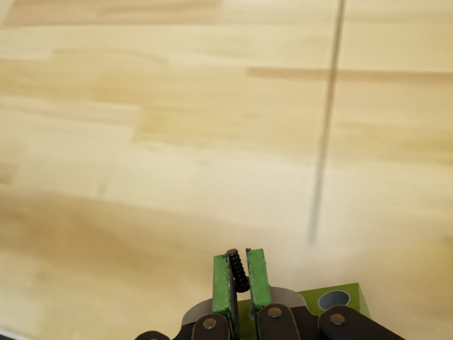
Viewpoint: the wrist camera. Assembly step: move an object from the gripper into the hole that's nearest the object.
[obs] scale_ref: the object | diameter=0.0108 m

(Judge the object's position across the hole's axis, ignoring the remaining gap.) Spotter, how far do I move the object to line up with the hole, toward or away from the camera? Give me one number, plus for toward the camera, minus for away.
+3.0 mm

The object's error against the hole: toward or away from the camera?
Away

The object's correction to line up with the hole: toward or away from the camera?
Toward

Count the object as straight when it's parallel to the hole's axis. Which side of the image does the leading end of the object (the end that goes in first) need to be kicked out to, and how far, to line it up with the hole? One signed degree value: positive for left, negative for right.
-4°

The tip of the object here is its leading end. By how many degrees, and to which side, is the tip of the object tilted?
4° to the left

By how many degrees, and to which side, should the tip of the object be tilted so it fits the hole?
4° to the right

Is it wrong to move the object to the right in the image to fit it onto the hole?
No

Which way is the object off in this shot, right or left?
It's off to the left.
